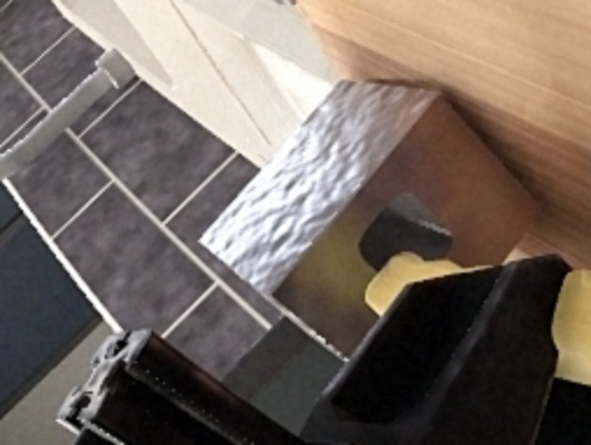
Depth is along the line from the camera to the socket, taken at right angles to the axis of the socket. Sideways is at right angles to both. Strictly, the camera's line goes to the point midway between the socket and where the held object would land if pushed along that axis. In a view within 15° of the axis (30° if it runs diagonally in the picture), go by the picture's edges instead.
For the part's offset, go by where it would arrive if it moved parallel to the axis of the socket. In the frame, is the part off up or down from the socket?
down

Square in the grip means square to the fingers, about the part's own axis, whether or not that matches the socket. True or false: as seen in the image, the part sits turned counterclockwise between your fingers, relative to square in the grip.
False

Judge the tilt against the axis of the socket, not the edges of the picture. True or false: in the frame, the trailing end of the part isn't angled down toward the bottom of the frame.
True

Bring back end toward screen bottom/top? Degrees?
Toward screen bottom, 9°
